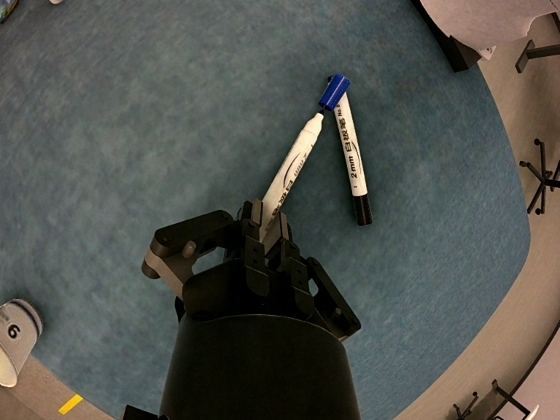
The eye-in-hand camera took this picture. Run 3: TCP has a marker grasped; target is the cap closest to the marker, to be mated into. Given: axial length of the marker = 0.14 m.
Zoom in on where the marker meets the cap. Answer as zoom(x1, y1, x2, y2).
zoom(270, 60, 370, 160)
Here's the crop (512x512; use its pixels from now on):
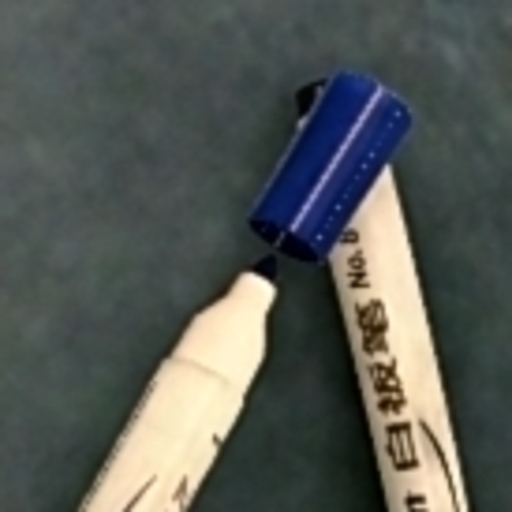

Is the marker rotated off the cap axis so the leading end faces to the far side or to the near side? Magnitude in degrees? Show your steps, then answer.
If it were straight, the marker would be seen about 76° from end-on
It's seen about 64° from end-on
Its tail end leans 76 - 64 = 12° to the near side, so its leading end points to the far side
So: 12 deg to the far side
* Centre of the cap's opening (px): [284, 241]
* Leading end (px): [272, 257]
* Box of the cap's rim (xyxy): [250, 219, 319, 263]
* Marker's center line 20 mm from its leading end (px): [220, 352]
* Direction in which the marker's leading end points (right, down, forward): [0.48, -0.88, 0.06]
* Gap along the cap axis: 3.0 mm
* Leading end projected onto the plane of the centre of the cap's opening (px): [281, 242]
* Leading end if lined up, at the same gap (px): [275, 256]
